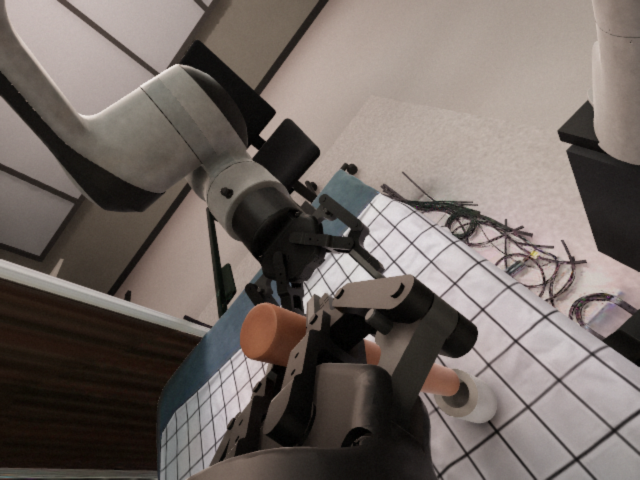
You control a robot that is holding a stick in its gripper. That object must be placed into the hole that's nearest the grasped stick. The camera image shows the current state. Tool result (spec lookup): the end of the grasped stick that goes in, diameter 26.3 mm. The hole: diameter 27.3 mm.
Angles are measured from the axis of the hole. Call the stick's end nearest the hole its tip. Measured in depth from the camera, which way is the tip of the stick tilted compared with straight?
Away from the camera

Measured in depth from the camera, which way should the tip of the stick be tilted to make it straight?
Toward the camera

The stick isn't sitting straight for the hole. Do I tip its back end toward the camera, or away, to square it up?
Away

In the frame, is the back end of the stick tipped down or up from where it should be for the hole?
down

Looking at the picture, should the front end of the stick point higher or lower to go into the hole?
lower

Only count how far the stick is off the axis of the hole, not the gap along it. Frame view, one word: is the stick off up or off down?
up

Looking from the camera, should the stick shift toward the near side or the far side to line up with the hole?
Near side

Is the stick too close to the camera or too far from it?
Too far
